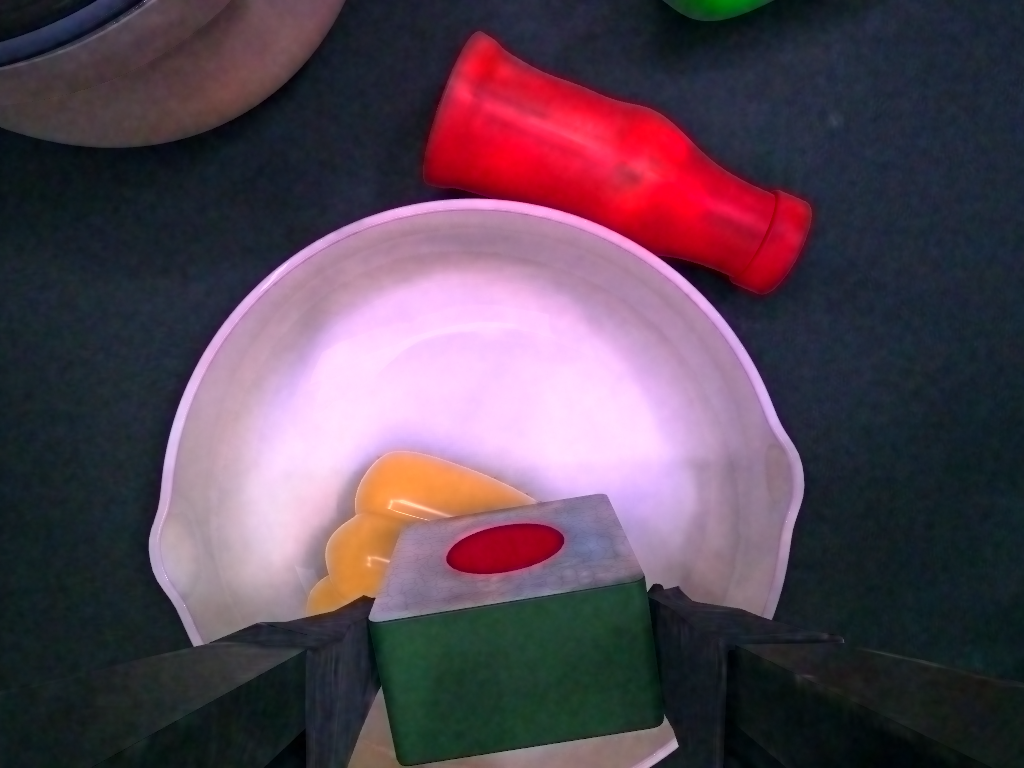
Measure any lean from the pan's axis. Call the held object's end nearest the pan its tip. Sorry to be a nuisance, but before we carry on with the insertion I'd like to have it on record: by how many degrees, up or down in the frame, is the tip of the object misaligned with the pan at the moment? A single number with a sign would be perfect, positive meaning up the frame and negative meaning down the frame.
+6°
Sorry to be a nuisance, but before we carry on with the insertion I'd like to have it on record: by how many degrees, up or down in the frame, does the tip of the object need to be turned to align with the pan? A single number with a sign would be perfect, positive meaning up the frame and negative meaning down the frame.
-6°
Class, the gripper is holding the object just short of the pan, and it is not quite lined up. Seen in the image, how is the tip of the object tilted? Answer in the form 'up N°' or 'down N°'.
up 6°
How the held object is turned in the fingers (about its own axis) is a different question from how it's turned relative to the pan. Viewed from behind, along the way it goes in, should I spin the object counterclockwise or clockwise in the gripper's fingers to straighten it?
clockwise
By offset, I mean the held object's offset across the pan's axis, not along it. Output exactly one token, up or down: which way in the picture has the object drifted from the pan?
down
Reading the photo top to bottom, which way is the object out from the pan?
Toward the bottom
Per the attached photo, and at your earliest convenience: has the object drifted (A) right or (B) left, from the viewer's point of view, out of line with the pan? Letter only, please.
A
